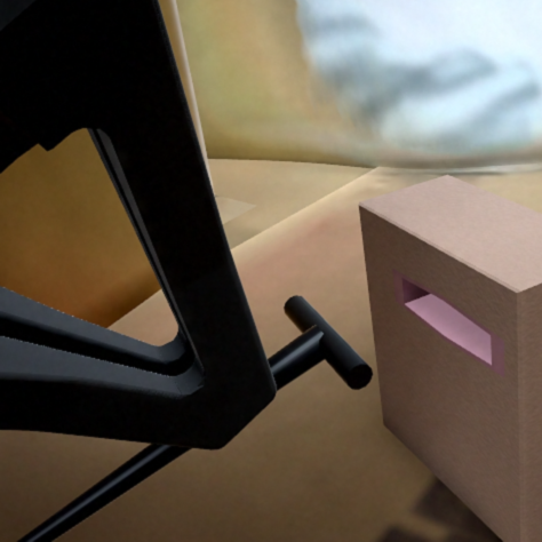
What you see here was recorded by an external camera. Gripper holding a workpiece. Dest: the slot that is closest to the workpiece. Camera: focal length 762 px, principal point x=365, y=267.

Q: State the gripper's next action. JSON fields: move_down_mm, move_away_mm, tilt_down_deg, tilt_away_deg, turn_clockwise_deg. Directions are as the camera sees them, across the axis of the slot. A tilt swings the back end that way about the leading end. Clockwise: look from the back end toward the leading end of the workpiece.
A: {"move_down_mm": 5.2, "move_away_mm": 7.9, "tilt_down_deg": -14, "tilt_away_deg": -14, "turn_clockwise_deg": 0}
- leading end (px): x=335, y=331
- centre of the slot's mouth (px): x=443, y=318
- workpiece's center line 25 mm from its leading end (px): x=216, y=414
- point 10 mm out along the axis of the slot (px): x=401, y=335
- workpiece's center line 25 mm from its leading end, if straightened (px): x=202, y=382
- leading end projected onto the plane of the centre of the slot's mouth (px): x=452, y=286
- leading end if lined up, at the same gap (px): x=332, y=363
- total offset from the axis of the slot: 9.5 mm
